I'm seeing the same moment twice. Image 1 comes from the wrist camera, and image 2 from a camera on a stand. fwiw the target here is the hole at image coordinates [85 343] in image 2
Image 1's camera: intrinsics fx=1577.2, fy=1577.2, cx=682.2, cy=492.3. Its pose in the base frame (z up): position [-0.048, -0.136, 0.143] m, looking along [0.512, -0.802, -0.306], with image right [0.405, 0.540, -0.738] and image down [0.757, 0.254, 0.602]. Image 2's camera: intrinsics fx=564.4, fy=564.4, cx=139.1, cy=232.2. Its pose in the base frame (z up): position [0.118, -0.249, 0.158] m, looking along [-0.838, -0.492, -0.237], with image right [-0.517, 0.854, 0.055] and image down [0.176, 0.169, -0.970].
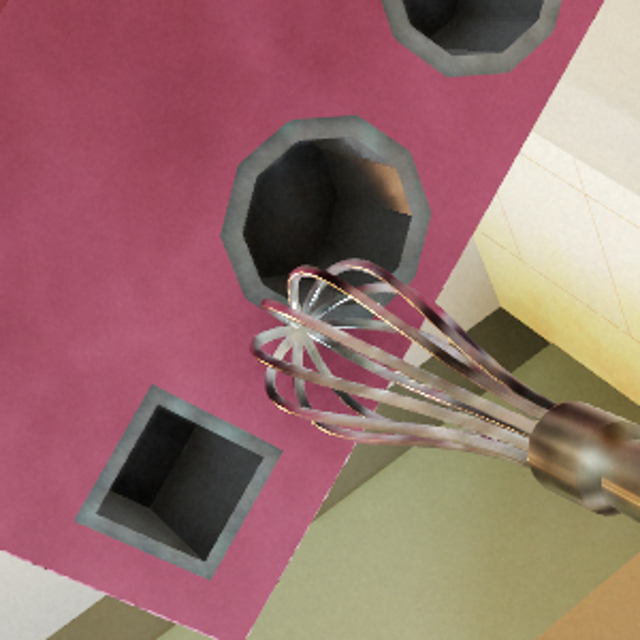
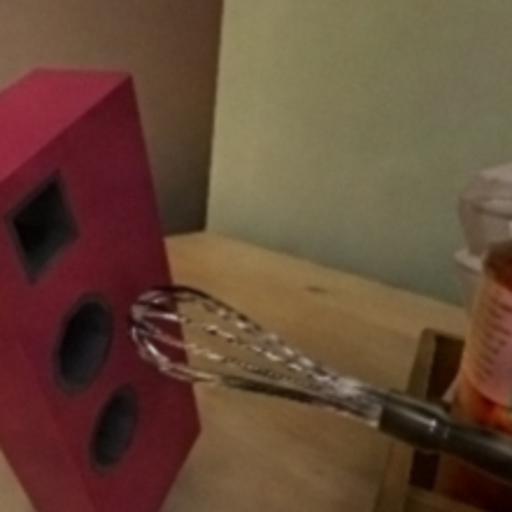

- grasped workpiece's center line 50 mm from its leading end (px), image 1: (532, 431)
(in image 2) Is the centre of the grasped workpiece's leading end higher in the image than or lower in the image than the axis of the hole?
higher
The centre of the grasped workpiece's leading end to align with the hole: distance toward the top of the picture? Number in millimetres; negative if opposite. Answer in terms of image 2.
-10.4
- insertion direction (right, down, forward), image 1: [-0.54, -0.25, 0.80]
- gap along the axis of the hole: 15.7 mm
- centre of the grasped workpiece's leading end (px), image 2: (134, 312)
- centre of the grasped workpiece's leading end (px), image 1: (299, 326)
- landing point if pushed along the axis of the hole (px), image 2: (79, 297)
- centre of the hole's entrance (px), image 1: (329, 224)
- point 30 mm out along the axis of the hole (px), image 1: (428, 256)
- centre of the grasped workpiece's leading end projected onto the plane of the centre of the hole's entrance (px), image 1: (255, 304)
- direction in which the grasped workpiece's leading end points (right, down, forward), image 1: [-0.61, -0.27, 0.75]
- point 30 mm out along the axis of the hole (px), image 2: (191, 378)
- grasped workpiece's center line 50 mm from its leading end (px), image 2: (355, 398)
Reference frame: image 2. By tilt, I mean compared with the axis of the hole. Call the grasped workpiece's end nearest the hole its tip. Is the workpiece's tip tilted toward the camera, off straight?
No.
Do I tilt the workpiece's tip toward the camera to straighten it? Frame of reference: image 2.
Yes.
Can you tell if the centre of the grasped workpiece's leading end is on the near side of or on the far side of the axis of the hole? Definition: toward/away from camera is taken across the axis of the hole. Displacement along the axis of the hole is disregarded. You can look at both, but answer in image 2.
near side
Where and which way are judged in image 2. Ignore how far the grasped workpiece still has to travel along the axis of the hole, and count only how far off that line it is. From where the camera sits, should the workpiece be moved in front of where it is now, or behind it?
behind
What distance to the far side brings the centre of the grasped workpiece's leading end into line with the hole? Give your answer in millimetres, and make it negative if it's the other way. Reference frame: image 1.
5.1
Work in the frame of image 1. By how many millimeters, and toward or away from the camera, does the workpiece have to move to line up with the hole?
5.1 mm away from the camera.
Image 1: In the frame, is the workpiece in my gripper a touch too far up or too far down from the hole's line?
down
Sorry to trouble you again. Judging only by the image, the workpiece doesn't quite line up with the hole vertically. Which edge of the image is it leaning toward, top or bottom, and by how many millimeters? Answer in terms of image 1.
Bottom, 12.6 mm
